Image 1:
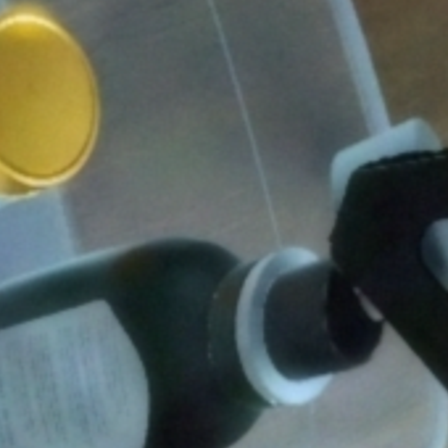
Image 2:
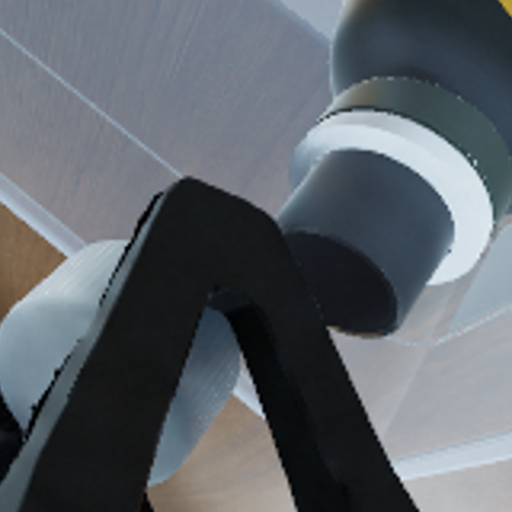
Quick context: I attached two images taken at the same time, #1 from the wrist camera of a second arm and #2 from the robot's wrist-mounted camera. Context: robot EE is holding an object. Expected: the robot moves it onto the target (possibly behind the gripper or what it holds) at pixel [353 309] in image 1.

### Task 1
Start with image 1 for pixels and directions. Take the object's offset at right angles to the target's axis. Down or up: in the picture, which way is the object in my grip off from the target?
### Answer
up

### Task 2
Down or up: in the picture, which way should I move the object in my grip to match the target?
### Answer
down

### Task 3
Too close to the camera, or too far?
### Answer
Too close.

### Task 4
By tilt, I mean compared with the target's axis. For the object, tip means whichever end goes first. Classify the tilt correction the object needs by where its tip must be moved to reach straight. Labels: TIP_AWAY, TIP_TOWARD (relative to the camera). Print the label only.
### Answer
TIP_AWAY

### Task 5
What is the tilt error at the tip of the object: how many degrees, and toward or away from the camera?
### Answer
22.7° toward the camera

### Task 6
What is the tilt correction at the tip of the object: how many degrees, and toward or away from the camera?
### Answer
22.7° away from the camera

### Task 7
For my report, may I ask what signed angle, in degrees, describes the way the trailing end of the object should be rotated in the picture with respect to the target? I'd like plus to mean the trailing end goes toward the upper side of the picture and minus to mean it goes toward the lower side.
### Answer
-5.0°

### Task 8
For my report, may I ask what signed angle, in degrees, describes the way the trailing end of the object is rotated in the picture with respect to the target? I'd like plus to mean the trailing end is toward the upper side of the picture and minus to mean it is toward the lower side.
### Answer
+5.0°
